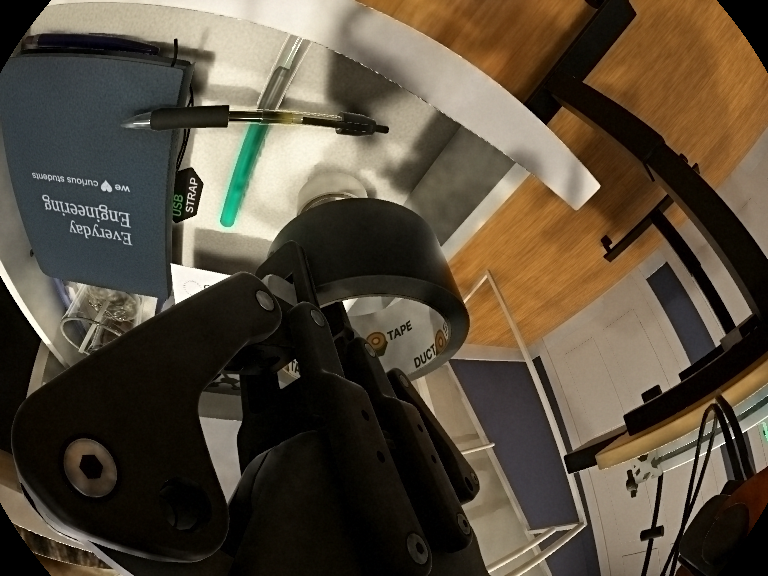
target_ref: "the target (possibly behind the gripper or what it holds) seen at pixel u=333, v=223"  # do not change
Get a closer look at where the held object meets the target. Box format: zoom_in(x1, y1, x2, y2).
zoom_in(220, 160, 490, 430)
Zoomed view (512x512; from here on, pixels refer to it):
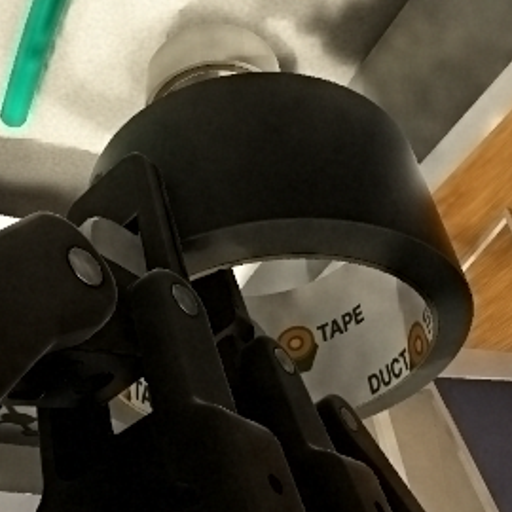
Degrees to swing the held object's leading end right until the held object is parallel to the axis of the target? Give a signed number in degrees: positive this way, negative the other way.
-1
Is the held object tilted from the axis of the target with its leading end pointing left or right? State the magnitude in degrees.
right, 1°
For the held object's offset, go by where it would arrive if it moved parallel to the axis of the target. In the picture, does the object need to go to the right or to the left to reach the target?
It needs to go to the left.
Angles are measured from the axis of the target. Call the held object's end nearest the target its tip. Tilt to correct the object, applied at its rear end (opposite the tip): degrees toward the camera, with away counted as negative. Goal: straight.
-4°
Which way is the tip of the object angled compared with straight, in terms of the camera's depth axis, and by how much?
Away from the camera, 4°
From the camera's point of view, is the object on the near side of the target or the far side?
The far side.
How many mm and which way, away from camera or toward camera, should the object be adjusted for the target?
2.3 mm toward the camera.
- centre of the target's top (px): (215, 119)
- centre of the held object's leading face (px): (255, 214)
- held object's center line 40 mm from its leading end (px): (269, 333)
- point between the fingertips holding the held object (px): (139, 208)
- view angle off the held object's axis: 46°
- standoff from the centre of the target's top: 40.7 mm
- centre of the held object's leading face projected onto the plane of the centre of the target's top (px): (242, 121)
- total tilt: 4°
